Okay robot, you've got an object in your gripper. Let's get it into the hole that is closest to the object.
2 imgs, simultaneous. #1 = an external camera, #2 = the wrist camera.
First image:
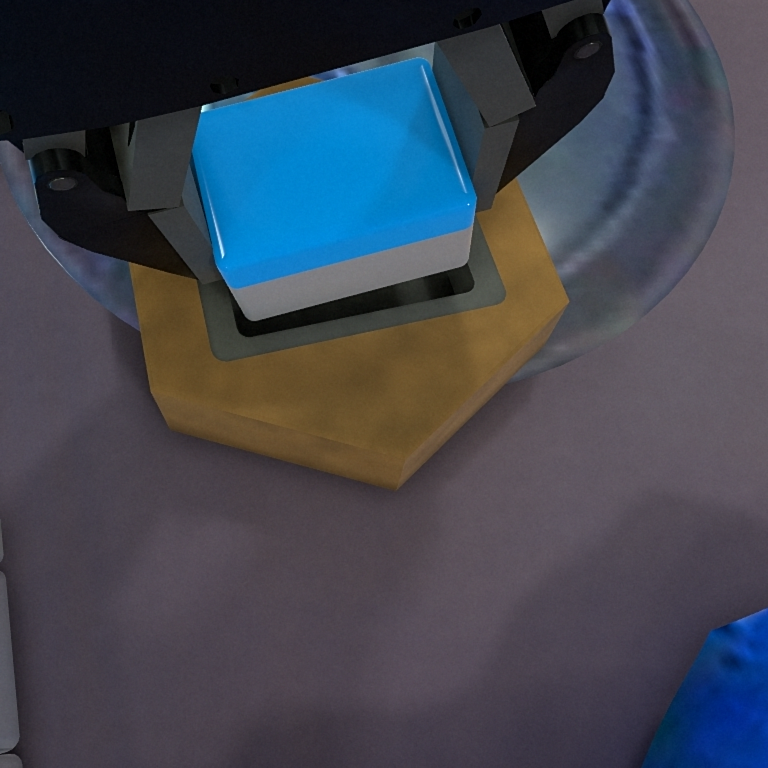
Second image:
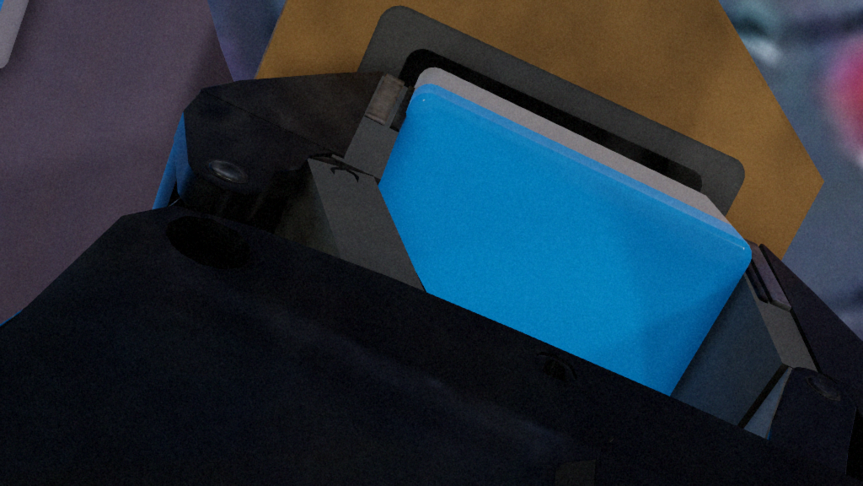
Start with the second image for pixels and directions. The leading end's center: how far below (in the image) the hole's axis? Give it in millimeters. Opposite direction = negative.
-0.3
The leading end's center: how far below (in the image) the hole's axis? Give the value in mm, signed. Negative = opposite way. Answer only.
-0.3
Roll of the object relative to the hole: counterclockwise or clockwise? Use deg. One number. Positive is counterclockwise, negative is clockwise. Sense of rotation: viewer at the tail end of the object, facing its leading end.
-1
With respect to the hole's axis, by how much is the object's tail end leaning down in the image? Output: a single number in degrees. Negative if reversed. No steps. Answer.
1
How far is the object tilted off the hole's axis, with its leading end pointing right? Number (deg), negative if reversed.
10
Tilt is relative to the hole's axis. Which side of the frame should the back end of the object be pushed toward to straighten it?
Right
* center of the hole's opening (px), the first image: (339, 240)
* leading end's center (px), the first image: (340, 225)
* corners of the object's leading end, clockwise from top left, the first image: (215, 186), (426, 132), (471, 266), (247, 325)
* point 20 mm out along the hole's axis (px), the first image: (341, 185)
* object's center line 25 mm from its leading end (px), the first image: (327, 161)
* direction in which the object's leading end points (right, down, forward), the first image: [0.04, 0.30, 0.95]
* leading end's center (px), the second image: (521, 230)
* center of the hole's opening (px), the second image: (513, 222)
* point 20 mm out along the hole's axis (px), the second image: (541, 258)
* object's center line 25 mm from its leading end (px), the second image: (529, 282)
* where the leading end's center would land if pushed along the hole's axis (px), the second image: (514, 221)
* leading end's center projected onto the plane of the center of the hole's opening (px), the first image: (339, 239)
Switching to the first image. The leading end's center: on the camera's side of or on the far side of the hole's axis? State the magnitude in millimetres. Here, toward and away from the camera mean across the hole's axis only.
far side, 0.3 mm
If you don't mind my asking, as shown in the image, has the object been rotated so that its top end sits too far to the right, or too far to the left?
Its top end sits 7° too far to the left.
